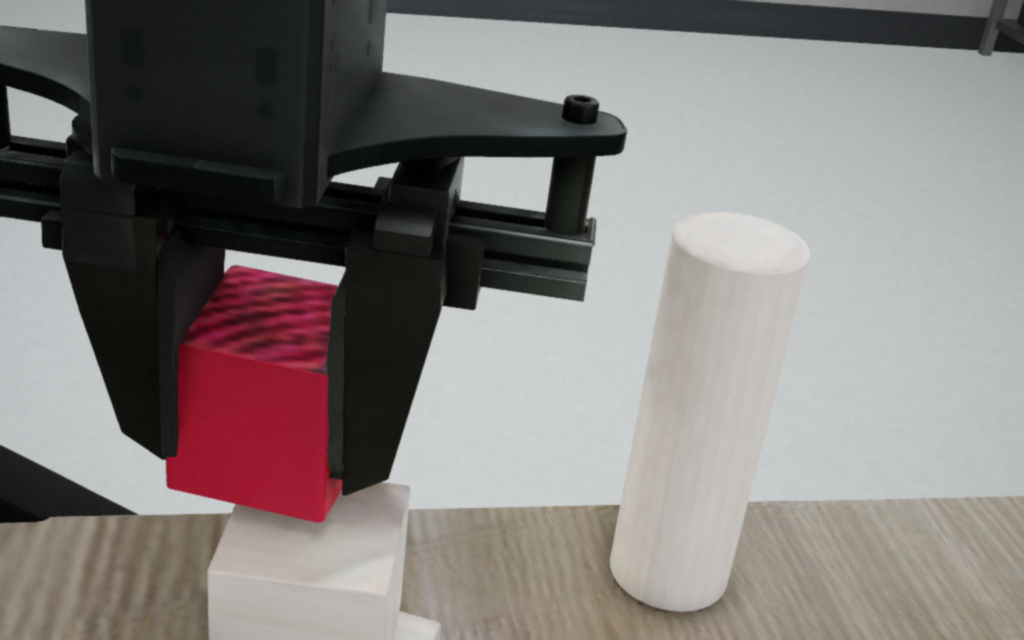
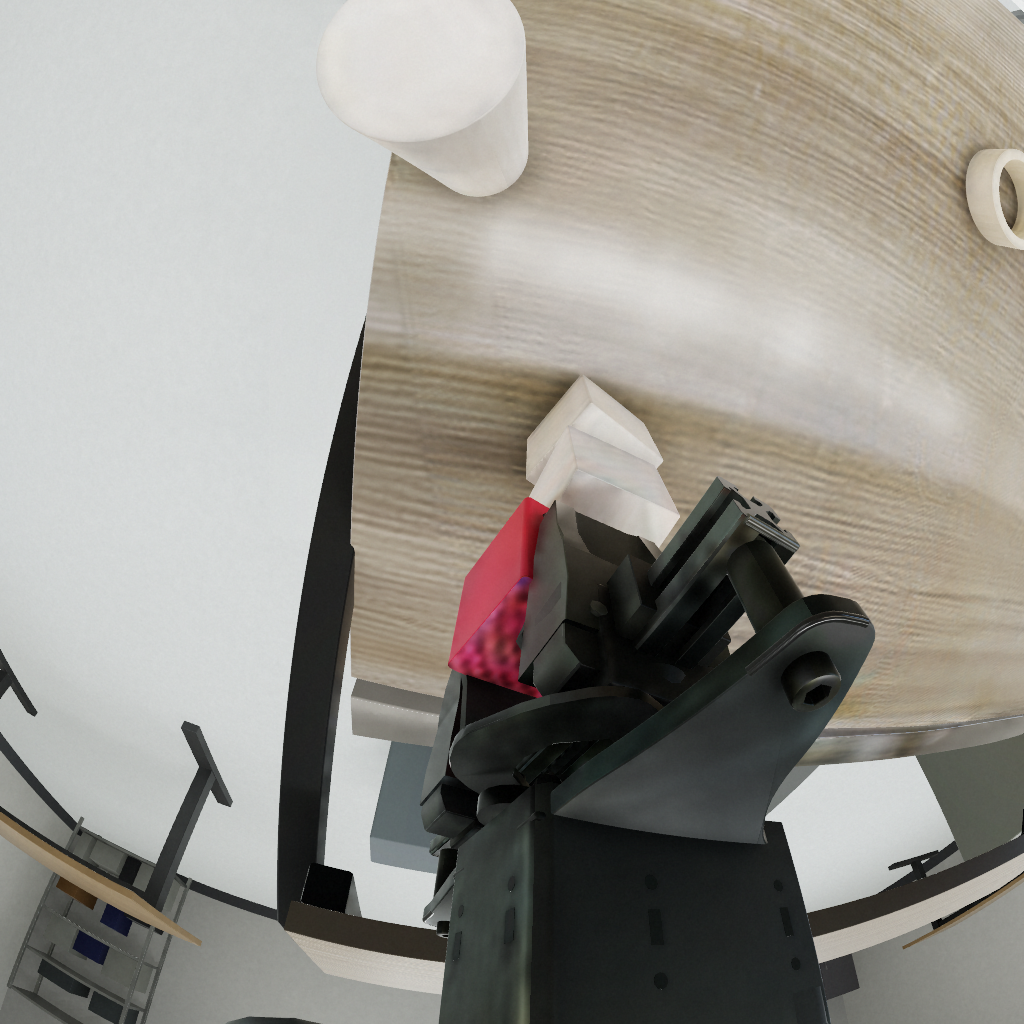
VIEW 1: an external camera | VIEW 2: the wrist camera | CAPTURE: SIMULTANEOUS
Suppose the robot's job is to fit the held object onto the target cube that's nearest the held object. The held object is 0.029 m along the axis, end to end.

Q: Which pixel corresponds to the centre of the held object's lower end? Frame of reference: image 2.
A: x=543, y=567
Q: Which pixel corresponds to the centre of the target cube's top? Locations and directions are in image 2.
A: x=600, y=542
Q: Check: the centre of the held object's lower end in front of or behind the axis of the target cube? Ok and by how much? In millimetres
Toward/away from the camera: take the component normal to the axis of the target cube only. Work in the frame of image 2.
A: 2.1 mm behind
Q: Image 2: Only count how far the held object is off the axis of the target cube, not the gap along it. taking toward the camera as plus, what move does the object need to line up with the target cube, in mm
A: +2.1 mm
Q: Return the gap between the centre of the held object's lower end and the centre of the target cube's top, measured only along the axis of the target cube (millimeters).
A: 4.7
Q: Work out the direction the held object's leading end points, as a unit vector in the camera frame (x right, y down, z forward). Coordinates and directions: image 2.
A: [0.03, -0.50, 0.87]
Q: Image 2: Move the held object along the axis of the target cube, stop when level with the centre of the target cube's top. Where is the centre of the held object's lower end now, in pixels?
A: x=543, y=556
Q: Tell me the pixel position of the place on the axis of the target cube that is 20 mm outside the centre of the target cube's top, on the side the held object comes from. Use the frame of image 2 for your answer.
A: x=611, y=594
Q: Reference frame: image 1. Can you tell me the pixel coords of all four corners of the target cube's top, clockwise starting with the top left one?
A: x=250, y=463, x=412, y=483, x=387, y=592, x=205, y=570
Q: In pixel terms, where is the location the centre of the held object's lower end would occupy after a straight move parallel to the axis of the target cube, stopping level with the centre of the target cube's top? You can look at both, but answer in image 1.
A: x=274, y=479
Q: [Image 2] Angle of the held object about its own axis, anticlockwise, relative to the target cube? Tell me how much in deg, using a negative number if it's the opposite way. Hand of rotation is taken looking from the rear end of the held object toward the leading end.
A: -8
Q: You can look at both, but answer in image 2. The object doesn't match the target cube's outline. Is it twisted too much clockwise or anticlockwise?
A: clockwise
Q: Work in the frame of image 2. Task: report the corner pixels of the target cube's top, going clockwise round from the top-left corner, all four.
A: x=576, y=468, x=682, y=517, x=620, y=604, x=520, y=566
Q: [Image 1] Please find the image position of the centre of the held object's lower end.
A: x=274, y=458
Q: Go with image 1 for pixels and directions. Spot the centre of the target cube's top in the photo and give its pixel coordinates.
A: x=314, y=524
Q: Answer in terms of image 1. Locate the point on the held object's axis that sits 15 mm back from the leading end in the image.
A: x=275, y=388
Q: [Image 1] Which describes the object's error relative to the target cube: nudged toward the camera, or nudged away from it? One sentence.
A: It's nudged away from the camera.
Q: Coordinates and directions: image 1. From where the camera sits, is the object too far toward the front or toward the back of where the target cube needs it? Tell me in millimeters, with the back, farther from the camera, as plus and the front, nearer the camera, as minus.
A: +12.7 mm
